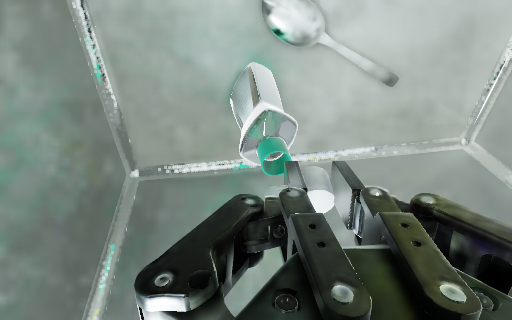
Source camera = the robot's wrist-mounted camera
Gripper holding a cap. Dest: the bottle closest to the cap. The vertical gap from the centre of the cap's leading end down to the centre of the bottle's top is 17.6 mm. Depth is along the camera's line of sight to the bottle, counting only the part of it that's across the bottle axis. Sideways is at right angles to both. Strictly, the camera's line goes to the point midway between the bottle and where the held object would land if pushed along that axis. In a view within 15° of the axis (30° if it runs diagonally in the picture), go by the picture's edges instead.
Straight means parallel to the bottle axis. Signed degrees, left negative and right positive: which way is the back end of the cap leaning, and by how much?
-7°
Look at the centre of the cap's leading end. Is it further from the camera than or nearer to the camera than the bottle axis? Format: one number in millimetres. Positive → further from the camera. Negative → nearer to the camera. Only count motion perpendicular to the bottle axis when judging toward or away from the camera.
6.2
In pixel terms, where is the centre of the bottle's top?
(276, 163)
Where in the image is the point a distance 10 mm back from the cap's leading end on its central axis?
(312, 192)
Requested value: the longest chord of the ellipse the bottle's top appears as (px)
32
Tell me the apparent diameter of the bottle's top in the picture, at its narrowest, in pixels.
24
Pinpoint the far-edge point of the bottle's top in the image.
(281, 174)
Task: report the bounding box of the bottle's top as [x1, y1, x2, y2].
[261, 151, 291, 176]
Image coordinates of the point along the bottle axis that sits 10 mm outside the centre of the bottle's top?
(279, 173)
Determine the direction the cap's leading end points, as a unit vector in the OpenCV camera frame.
[-0.06, -0.68, 0.73]
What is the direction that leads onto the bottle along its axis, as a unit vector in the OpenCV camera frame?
[-0.15, -0.60, 0.79]
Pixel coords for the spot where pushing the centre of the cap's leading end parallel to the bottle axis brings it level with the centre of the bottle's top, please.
(300, 162)
